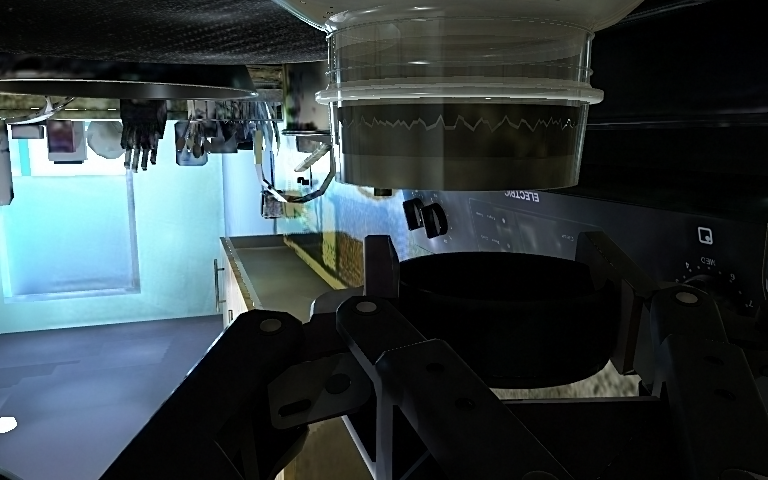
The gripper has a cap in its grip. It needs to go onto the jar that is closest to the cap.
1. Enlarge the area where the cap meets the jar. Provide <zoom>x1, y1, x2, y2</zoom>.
<zoom>230, 10, 700, 480</zoom>
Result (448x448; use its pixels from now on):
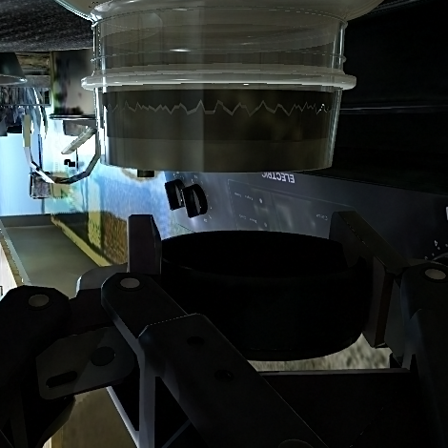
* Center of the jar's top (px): (213, 162)
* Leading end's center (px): (254, 249)
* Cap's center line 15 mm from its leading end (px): (253, 305)
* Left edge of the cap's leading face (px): (150, 246)
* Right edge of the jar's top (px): (331, 164)
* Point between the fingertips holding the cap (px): (240, 242)
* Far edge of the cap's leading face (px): (252, 230)
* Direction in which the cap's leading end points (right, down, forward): [0.00, -0.98, -0.17]
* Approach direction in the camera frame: [0.00, -0.98, -0.17]
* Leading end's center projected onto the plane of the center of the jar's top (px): (258, 155)
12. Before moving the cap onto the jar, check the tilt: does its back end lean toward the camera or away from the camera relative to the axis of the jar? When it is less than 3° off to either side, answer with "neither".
neither
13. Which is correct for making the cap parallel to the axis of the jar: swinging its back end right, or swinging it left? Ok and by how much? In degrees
0°
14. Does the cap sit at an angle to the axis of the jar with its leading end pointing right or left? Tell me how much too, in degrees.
0°
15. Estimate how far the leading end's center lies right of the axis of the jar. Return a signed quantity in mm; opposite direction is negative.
10.2
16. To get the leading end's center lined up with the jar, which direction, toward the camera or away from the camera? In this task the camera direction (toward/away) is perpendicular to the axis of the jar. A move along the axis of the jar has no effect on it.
Toward
